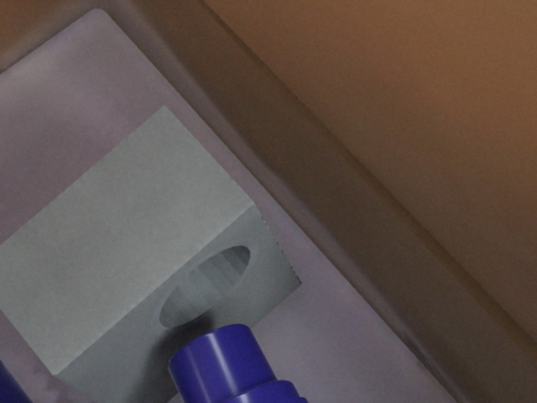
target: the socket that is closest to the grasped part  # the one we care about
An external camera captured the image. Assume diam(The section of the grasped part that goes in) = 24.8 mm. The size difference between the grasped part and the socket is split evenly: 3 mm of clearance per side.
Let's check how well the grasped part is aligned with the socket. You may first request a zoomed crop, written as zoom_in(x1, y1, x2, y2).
zoom_in(70, 133, 340, 403)
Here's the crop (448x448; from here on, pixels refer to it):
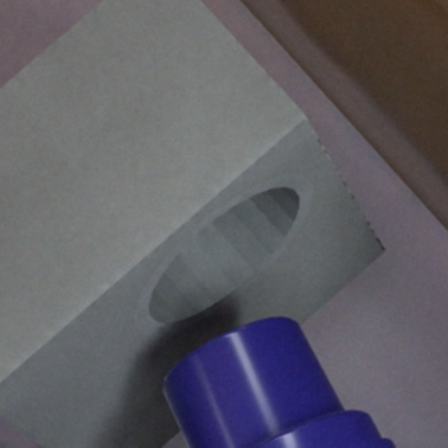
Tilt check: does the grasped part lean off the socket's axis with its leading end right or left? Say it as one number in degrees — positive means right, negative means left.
13.8
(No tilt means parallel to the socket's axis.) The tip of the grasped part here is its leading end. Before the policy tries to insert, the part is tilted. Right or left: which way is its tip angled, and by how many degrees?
Right, 13.8 degrees
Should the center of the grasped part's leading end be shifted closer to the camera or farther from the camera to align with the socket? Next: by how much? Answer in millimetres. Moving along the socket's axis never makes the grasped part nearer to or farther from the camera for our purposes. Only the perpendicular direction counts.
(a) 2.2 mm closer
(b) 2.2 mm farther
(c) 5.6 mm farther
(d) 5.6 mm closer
d
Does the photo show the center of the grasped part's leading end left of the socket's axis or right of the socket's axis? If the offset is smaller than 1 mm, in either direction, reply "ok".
left
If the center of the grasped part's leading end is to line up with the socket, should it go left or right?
right
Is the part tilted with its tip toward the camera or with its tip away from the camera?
It's tilted 3.3° with its tip toward the camera.
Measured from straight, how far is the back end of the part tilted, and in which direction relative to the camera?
3.3°, away from the camera
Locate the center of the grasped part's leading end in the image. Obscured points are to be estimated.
[228, 351]
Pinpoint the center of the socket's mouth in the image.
[225, 255]
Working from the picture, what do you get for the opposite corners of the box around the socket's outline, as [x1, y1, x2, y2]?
[148, 186, 299, 323]
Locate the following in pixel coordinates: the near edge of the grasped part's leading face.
[213, 337]
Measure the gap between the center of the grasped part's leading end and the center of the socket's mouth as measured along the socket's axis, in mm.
10.8
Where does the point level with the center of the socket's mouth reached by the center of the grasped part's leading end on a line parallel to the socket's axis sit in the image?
[187, 304]
